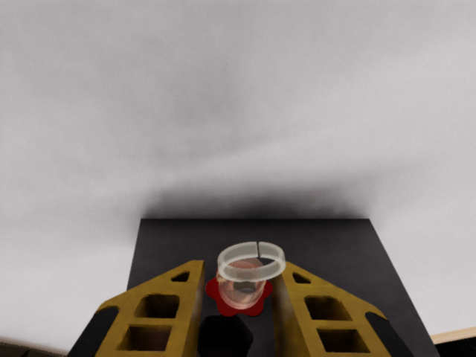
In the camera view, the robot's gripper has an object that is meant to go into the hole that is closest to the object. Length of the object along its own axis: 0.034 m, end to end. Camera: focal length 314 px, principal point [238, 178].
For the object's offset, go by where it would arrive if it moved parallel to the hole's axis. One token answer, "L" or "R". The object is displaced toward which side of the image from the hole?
R

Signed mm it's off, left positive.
-3.0 mm

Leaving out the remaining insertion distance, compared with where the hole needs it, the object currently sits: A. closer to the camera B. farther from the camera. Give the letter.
B

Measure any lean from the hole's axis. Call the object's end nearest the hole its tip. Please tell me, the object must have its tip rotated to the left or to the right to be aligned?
To the right.

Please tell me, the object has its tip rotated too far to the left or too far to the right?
Too far to the left.

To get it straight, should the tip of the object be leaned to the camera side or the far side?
Lean it 9° to the camera side.

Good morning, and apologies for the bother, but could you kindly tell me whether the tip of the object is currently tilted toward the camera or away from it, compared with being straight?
Away
